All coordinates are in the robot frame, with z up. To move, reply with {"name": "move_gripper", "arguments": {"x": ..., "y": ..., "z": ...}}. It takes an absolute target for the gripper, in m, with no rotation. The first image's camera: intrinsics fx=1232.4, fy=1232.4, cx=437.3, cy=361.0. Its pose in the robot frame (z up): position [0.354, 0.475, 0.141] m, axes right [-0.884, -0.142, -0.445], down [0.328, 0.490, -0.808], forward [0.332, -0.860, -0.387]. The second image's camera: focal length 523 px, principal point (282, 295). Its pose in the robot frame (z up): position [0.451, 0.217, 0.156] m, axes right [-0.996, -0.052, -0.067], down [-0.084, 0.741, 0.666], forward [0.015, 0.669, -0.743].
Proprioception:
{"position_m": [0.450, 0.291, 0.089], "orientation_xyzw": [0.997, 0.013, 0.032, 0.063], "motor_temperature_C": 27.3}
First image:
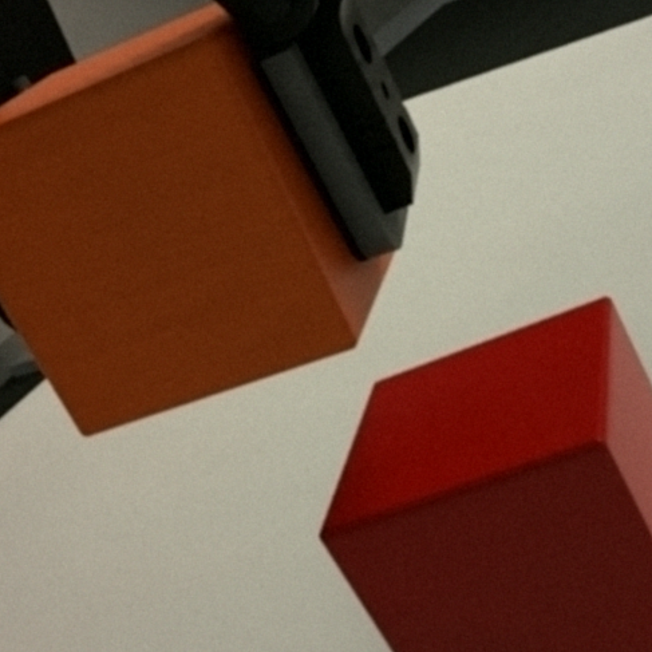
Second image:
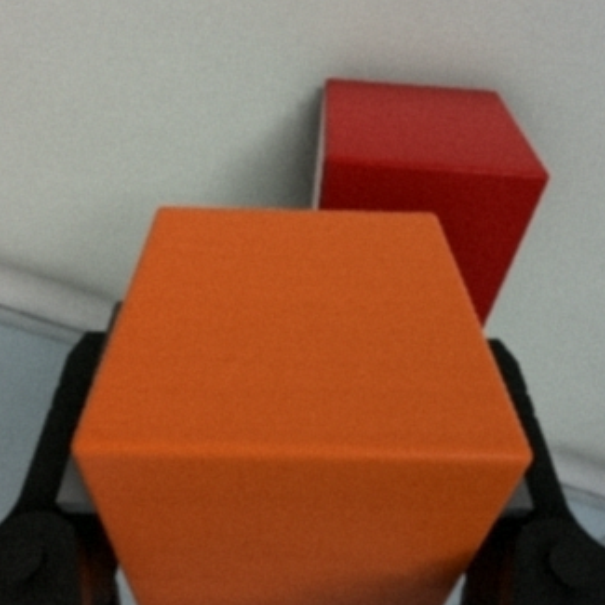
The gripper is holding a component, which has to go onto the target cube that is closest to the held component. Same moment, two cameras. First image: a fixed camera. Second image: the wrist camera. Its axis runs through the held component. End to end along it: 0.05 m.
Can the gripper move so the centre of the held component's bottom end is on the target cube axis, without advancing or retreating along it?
{"name": "move_gripper", "arguments": {"x": 0.421, "y": 0.294, "z": 0.089}}
